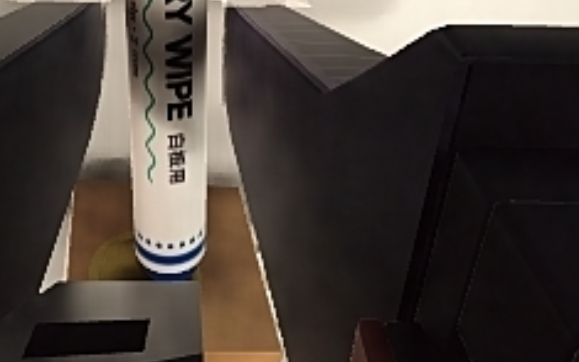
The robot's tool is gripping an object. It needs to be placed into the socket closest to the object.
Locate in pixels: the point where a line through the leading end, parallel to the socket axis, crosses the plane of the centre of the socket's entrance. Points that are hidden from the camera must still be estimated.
[167, 276]
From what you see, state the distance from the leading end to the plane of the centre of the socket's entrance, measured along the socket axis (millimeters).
4 mm
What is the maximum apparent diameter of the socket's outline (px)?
95 px
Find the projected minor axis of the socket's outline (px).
81 px
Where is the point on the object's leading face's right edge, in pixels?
[198, 265]
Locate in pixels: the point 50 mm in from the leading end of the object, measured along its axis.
[167, 59]
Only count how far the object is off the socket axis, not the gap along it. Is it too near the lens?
No
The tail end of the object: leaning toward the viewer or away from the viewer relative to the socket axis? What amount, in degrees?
away, 3°
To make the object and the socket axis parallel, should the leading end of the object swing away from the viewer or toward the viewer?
away
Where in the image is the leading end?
[170, 262]
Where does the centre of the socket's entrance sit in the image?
[145, 275]
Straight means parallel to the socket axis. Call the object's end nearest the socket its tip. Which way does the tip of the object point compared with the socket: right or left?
Right
